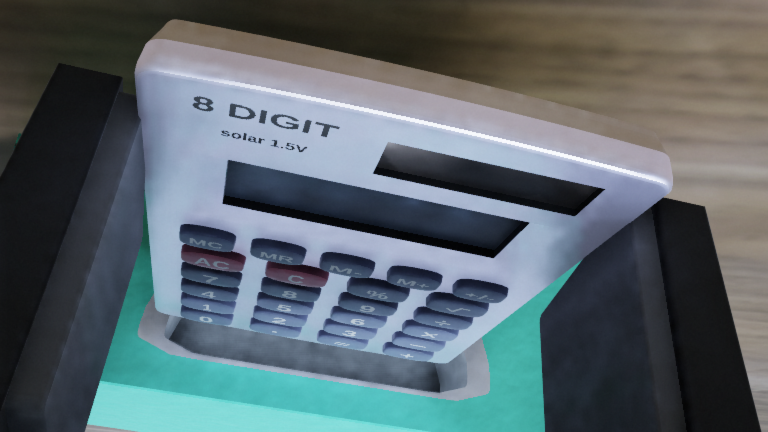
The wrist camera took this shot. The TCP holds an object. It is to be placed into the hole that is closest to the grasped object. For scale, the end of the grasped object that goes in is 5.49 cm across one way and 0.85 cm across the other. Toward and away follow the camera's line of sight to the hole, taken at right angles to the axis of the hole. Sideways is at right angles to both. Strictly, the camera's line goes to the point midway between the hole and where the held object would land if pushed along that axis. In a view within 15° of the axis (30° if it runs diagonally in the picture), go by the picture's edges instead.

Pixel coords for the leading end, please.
(306, 325)
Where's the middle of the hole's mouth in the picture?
(322, 342)
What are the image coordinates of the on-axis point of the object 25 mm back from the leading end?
(326, 285)
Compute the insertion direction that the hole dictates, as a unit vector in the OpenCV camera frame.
[-0.24, 0.41, 0.88]
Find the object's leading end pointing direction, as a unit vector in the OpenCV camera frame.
[-0.22, 0.37, 0.90]
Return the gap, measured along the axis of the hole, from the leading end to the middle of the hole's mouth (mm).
4.4 mm
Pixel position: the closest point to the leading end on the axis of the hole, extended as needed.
(326, 335)
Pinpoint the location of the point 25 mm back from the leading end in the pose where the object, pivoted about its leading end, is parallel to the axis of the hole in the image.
(331, 278)
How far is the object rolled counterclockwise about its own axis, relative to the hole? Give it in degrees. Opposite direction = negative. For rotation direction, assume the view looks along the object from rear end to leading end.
-1
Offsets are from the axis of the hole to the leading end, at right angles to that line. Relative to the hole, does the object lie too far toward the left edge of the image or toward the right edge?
It lies too far toward the left edge.
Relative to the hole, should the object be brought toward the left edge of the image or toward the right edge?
It should be brought toward the right edge.
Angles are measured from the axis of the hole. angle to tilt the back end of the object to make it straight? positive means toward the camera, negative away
-3°
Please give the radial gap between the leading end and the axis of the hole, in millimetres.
4.4 mm
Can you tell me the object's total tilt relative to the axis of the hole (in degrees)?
3 deg
